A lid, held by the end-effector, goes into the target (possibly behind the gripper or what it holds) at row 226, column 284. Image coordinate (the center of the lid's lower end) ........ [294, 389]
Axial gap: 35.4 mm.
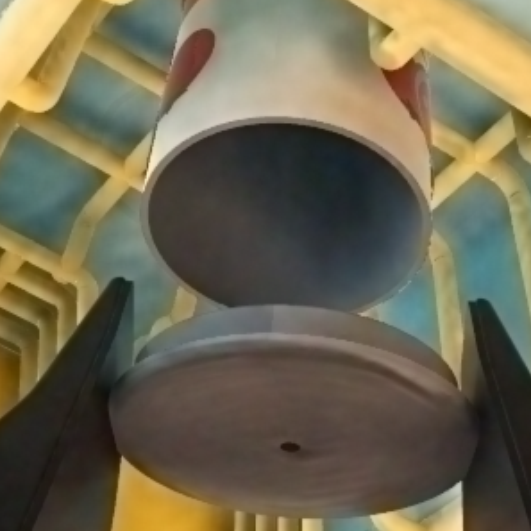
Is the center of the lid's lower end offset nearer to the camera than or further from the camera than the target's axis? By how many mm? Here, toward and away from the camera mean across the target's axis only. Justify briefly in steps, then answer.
Leading end at [294, 389], target at [284, 226]
Gap along the axis ≈ 35.4 mm
Pushed straight in, it lands at [307, 195]
Its miss has a component of 32.7 px nearer to the camera
Scale that way ≈ 4.8 px/mm
Offset = 32.7 / 4.8 = 6.8 mm
So: 6.8 mm nearer
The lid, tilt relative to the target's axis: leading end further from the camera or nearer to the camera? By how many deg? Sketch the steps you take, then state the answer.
Leading end at [294, 389]
10 mm back along its center line: [289, 465]
If it were straight, that would be at [289, 457]
The difference has a component of 9.0 px further from the camera
At about 5.01 px/mm, that's 9.0 / 5.01 = 1.8 mm
Its back end leans asin(1.8 / 10) = 10° that way, so its leading end points nearer to the camera
So: 10° nearer
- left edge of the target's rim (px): [146, 214]
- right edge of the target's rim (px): [423, 237]
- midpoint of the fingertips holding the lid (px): [306, 327]
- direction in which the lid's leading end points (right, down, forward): [0.08, -0.73, 0.68]
